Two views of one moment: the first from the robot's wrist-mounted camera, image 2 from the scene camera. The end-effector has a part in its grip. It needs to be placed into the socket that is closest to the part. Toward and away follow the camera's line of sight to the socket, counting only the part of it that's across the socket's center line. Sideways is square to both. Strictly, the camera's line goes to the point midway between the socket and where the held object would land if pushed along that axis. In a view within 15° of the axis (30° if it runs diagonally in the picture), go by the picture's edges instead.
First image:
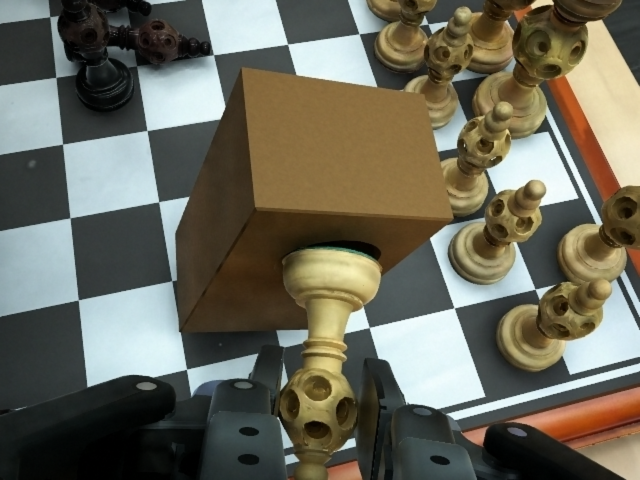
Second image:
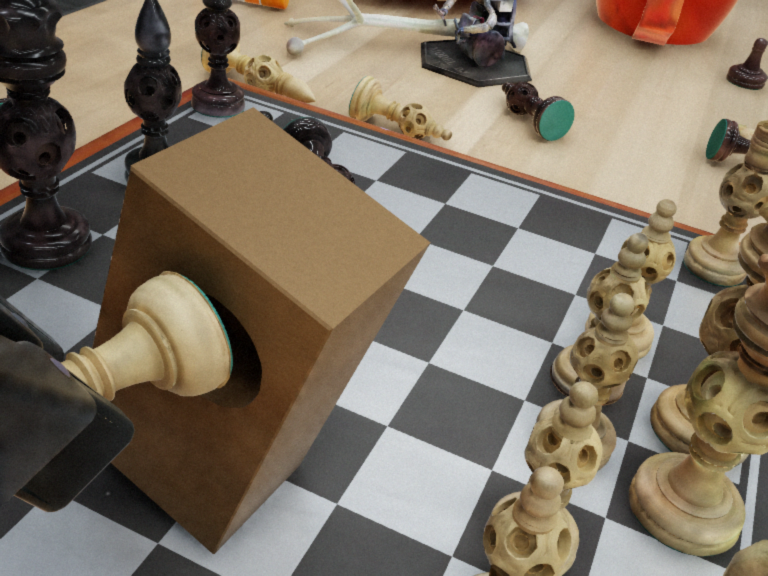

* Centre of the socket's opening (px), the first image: (328, 262)
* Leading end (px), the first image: (332, 263)
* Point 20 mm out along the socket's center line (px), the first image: (337, 324)
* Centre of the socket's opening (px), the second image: (206, 349)
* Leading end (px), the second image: (195, 328)
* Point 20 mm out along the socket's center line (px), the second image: (146, 395)
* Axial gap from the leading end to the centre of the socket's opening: 3.8 mm
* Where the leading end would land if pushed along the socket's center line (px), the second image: (206, 320)
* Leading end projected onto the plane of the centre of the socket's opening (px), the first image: (330, 251)

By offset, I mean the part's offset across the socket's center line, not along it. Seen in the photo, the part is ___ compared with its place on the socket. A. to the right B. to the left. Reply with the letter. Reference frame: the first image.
A

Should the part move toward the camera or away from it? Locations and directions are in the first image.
away

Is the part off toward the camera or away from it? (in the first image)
toward

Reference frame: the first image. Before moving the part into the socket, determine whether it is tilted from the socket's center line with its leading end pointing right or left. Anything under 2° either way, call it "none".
Right

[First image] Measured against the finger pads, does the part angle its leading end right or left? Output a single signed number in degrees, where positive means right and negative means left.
-2

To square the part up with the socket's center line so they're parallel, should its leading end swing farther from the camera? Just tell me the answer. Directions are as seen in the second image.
Yes

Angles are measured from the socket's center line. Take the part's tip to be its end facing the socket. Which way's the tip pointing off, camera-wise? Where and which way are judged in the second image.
Toward the camera.
